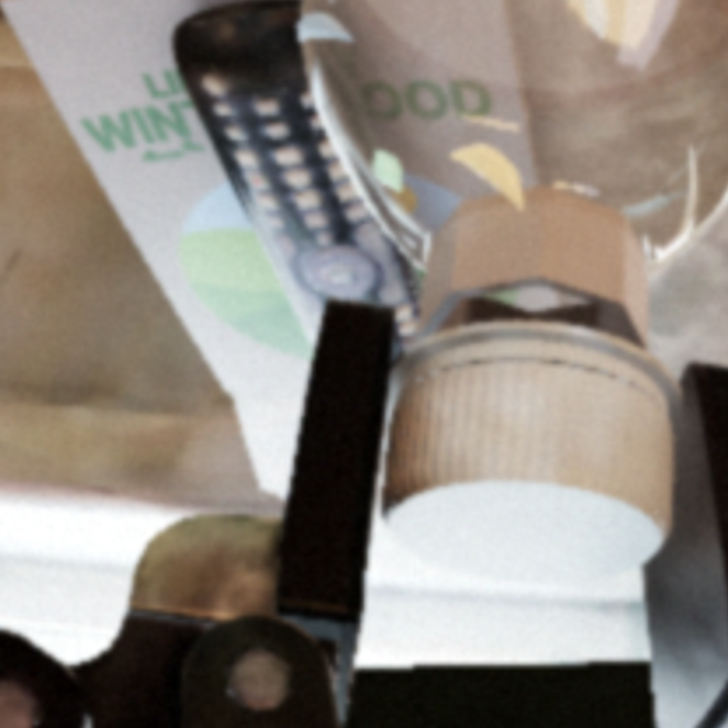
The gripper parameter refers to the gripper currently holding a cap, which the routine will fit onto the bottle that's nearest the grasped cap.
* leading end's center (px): (533, 396)
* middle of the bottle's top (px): (532, 345)
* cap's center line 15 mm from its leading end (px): (524, 531)
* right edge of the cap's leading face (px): (680, 405)
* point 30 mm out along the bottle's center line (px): (519, 612)
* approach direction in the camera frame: [0.03, -0.85, 0.53]
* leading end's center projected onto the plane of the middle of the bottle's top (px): (535, 345)
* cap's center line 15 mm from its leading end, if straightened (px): (526, 529)
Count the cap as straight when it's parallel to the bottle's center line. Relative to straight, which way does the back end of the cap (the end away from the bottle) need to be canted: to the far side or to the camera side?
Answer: Camera side
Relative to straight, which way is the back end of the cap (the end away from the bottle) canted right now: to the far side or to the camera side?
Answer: Far side
